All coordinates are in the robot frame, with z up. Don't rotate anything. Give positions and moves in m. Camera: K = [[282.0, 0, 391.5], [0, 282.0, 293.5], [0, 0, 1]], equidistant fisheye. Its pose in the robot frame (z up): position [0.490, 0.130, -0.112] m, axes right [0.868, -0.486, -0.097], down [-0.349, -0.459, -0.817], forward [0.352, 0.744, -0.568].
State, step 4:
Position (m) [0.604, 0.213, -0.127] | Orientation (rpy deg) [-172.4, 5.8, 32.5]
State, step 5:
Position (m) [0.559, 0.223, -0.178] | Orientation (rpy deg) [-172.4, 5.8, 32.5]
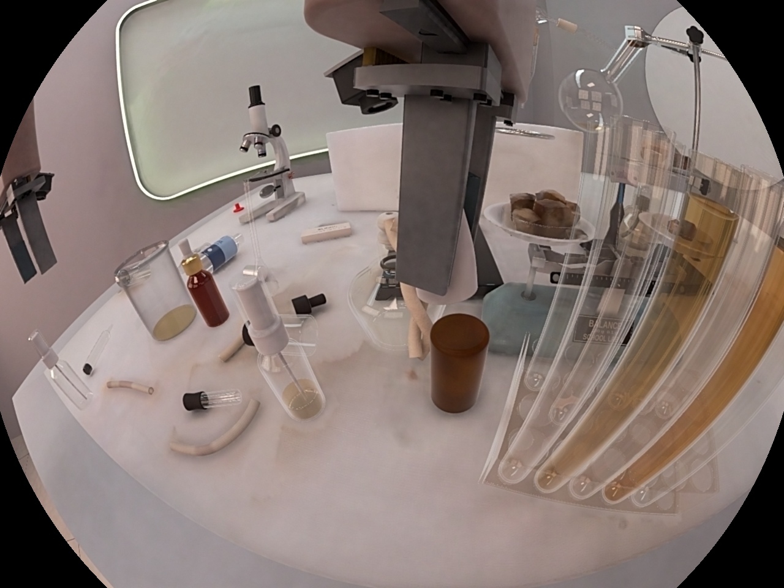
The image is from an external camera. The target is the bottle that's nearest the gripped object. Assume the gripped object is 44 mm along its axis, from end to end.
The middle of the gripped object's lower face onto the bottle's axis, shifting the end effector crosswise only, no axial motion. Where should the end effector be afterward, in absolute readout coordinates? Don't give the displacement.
[0.562, 0.215, -0.178]
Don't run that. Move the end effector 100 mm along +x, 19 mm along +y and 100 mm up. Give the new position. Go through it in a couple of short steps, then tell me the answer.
Now at [0.559, 0.223, -0.178]
Move by [0.100, 0.019, 0.100]
x: 0.559 + 0.100 = 0.659
y: 0.223 + 0.019 = 0.242
z: -0.178 + 0.100 = -0.078
Answer: [0.659, 0.242, -0.078]
